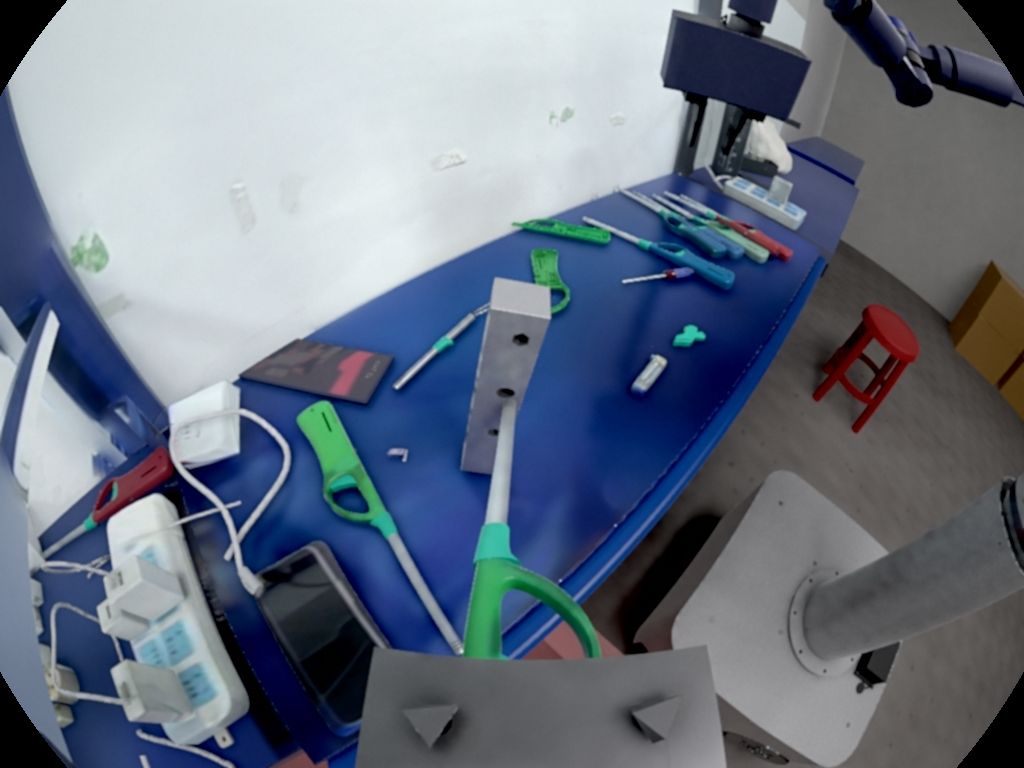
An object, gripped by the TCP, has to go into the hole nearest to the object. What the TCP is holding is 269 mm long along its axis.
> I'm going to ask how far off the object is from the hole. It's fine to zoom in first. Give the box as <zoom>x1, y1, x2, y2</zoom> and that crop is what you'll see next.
<zoom>470, 360, 570, 460</zoom>
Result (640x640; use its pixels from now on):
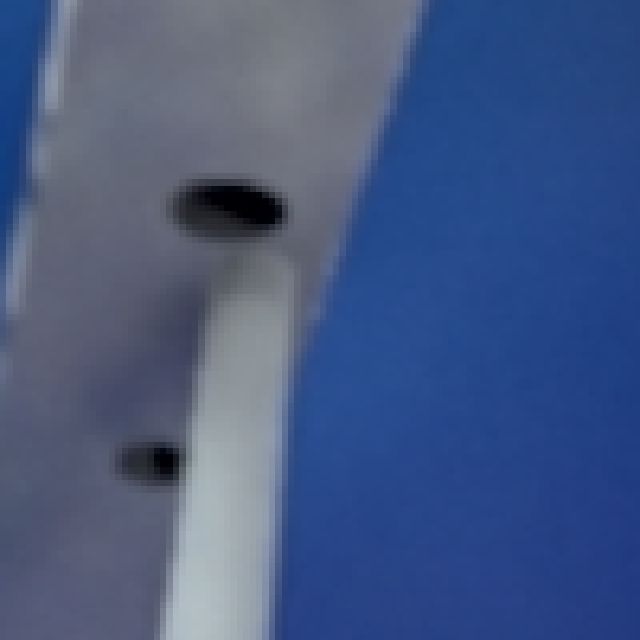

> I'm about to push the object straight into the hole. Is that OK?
No. Swing the object's rear end 24° to the far side, pivoting on its leading end. Move the object 3.0 mm left and 1.8 mm to the near side. Then push it straight in.
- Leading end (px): [255, 272]
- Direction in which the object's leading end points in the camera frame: [0.02, -0.45, 0.89]
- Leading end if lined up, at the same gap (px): [225, 259]
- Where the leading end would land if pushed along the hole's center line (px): [258, 224]
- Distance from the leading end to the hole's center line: 3.5 mm
